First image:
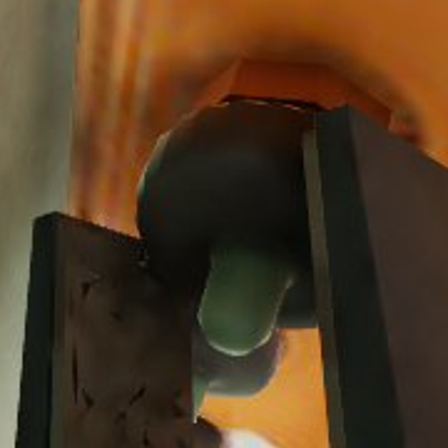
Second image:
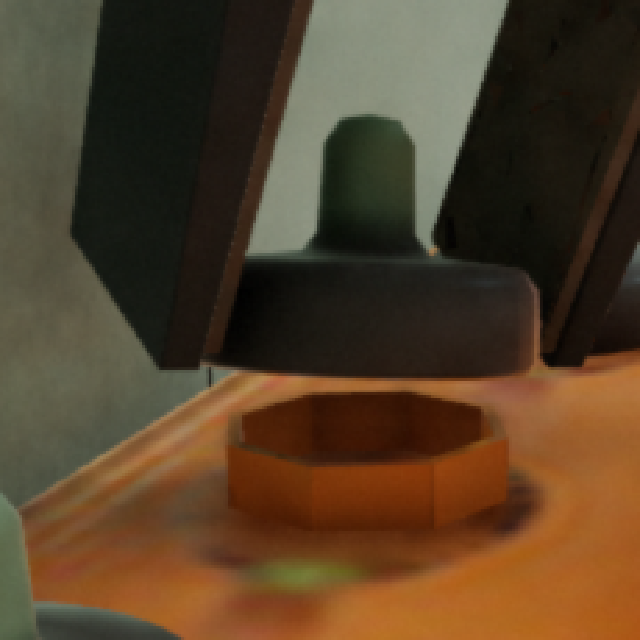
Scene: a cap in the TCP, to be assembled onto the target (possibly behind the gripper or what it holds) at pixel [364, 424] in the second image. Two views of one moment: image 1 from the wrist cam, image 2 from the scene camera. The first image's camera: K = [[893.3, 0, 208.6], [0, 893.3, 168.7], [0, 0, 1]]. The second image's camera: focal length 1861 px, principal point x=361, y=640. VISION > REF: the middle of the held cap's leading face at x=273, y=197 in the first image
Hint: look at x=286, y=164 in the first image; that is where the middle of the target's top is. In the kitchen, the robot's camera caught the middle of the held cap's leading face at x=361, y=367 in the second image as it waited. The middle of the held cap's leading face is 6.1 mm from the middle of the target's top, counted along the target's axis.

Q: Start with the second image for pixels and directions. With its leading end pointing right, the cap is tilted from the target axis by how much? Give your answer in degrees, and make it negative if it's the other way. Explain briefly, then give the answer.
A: Leading end at x=361, y=367
20 mm back along its center line: x=368, y=165
If it were straight, that would be at x=358, y=167
The difference has a component of 10.1 px right
At about 10.1 px/mm, that's 10.1 / 10.1 = 1.0 mm
Its tail end leans asin(1.0 / 20) = 3° that way, so its leading end points left
Final answer: -3

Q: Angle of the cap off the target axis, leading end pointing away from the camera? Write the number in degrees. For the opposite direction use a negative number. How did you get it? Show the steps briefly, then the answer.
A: If it were straight, the cap would be seen about 76° from end-on
It's seen about 86° from end-on
Its tail end leans 86 - 76 = 10° farther from the camera, so its leading end points closer to the camera
Final answer: -10
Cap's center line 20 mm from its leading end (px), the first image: x=238, y=310
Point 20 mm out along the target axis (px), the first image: x=248, y=285
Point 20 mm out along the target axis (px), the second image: x=362, y=230
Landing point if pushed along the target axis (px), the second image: x=362, y=424
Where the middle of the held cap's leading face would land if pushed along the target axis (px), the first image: x=284, y=163
